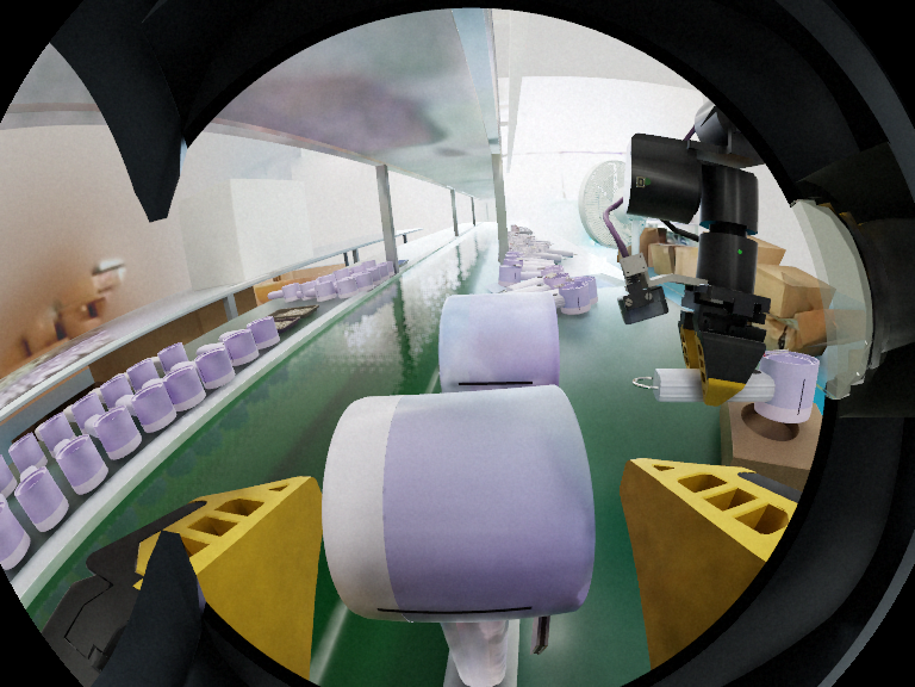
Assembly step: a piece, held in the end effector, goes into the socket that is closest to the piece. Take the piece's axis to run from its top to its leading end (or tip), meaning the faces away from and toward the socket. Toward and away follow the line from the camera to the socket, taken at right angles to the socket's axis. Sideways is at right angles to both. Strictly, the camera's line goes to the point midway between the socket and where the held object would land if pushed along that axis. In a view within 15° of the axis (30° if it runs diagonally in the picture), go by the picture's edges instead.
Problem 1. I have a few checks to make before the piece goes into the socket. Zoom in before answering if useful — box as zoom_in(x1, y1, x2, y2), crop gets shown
zoom_in(680, 300, 840, 460)
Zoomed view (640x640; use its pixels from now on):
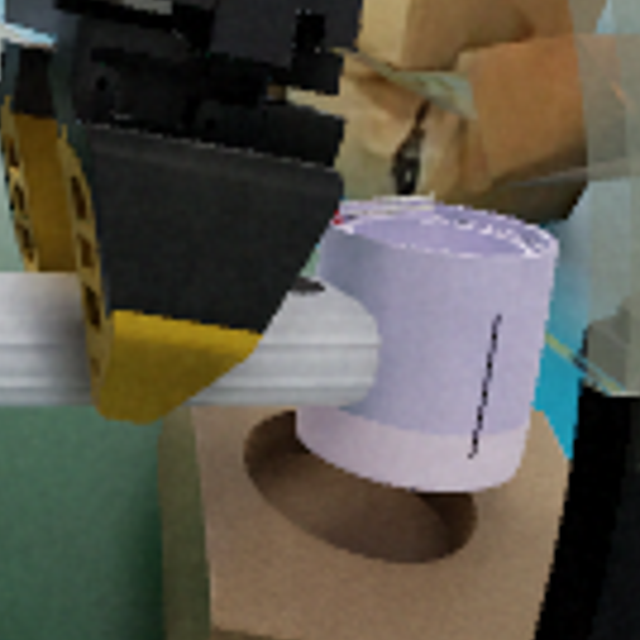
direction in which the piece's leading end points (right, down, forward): [0.06, 0.98, 0.17]
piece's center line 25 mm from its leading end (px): [424, 346]
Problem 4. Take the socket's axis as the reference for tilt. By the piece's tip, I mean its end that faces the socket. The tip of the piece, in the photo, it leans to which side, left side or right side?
right
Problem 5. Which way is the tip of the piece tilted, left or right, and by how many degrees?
Right, 9 degrees
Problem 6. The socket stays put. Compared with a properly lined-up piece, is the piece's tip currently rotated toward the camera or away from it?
The tip is rotated 8° toward the camera.
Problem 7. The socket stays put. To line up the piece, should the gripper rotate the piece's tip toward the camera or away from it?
Rotate the tip 8° away from the camera.
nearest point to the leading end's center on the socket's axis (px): [375, 441]
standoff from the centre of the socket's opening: 11.2 mm
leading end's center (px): [406, 446]
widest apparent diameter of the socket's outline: 246 px
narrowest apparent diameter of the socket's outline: 132 px
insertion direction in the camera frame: [0.09, 0.93, 0.36]
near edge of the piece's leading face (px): [390, 487]
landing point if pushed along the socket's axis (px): [392, 485]
